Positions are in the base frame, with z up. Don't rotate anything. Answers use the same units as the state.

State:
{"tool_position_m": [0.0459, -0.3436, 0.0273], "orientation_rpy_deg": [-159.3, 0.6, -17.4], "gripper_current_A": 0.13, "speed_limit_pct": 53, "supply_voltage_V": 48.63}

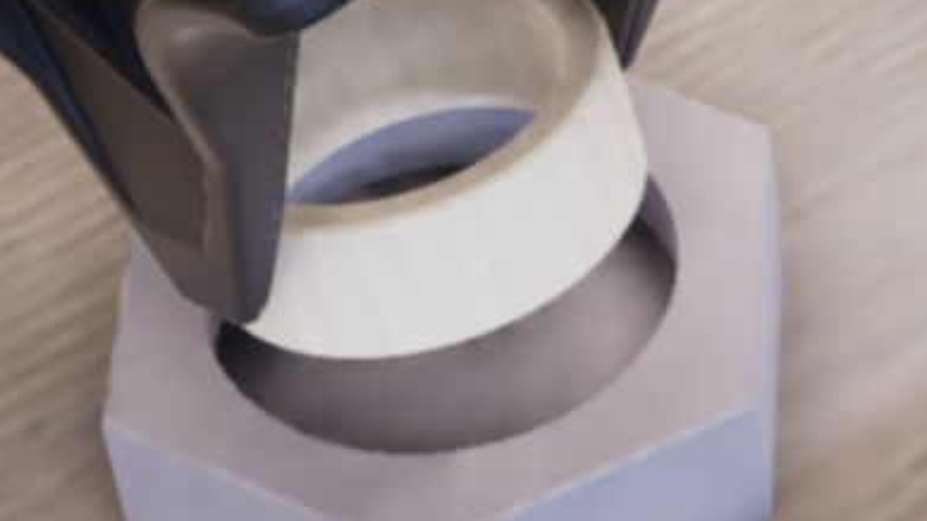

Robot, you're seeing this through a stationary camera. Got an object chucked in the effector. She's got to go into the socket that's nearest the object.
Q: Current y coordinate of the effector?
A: -0.3436 m
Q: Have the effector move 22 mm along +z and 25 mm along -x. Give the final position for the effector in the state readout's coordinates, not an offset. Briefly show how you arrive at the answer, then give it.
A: Now at [0.0459, -0.3436, 0.0273]
Move by [-0.0250, 0.0000, 0.0220]
x: 0.0459 - 0.0250 = 0.0209
y: -0.3436 + 0.0000 = -0.3436
z: 0.0273 + 0.0220 = 0.0493
Final answer: [0.0209, -0.3436, 0.0493]
